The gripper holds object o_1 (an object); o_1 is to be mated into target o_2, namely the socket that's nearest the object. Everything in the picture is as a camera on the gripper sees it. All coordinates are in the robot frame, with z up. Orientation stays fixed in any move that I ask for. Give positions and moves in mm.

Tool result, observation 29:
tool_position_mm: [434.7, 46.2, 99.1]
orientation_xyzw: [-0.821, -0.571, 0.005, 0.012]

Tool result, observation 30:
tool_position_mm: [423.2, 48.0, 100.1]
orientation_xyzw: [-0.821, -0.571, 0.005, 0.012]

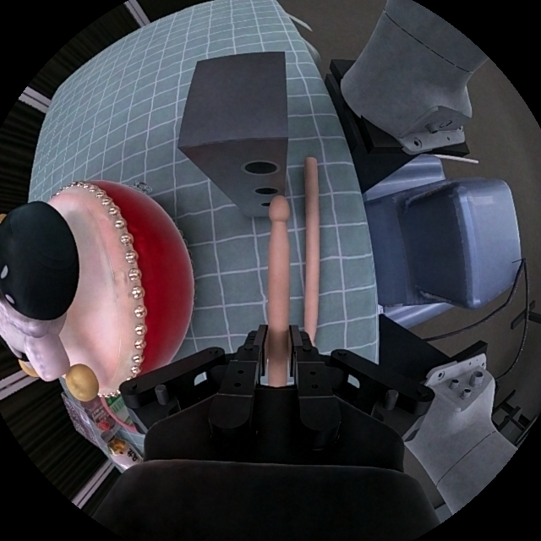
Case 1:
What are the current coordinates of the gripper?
[423.2, 48.0, 100.1]

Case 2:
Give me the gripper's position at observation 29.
[434.7, 46.2, 99.1]

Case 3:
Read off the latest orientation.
[-0.821, -0.571, 0.005, 0.012]
